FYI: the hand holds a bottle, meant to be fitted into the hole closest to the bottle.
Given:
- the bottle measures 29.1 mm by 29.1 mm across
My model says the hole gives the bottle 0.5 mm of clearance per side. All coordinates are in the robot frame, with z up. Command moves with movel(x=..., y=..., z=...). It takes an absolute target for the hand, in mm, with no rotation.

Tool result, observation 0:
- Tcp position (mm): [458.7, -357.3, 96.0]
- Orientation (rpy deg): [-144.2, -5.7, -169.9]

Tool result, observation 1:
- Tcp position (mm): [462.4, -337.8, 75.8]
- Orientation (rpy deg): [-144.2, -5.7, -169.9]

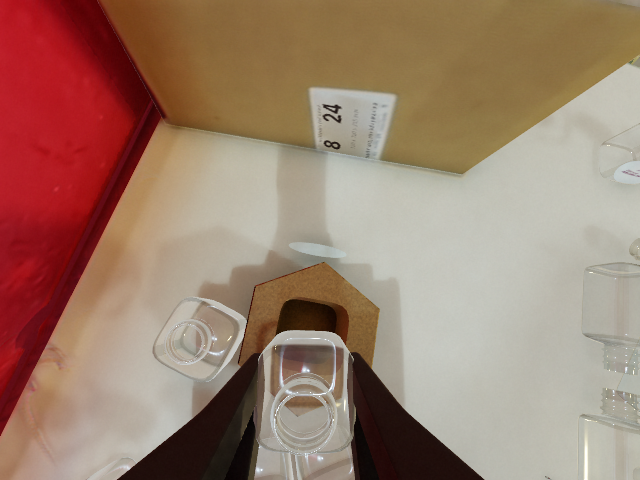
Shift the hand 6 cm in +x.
movel(x=522.4, y=-337.8, z=75.8)
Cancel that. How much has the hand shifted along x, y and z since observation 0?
[3.7, 19.5, -20.2]
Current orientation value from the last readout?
[-144.2, -5.7, -169.9]
